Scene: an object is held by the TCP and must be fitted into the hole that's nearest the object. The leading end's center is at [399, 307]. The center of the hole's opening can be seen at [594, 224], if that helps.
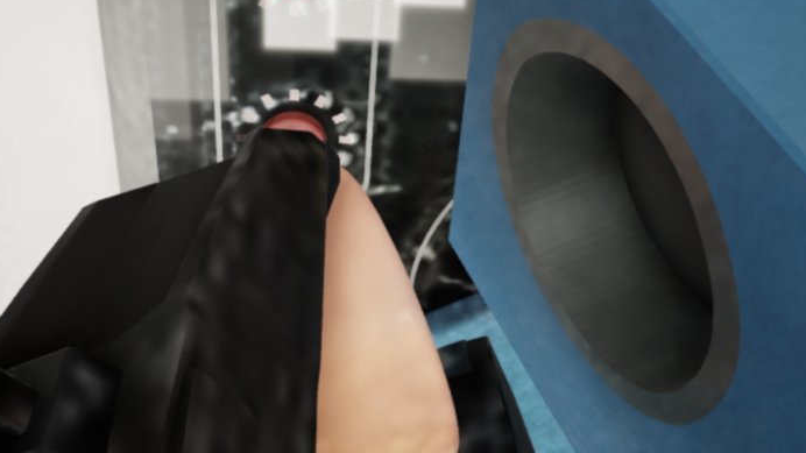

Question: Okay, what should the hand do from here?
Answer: Tilt the object's tail end 4° nearer to the camera, pivoting on its leading end. Shift the object 13.4 mm nearer to the camera. Then guide it straight in.

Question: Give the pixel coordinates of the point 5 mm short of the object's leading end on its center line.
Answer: [361, 323]

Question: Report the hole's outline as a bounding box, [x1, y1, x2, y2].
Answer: [506, 51, 713, 393]

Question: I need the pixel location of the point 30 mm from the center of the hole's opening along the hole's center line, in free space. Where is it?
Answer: [347, 324]

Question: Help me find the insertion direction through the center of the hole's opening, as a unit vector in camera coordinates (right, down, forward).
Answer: [0.89, -0.33, 0.30]

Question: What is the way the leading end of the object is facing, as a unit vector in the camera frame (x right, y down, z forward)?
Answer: [0.90, -0.36, 0.23]

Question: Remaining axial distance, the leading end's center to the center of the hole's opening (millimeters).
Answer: 21.2 mm

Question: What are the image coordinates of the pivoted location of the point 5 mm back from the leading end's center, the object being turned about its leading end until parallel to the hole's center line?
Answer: [361, 323]

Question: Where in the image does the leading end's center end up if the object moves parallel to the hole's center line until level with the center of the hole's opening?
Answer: [552, 245]
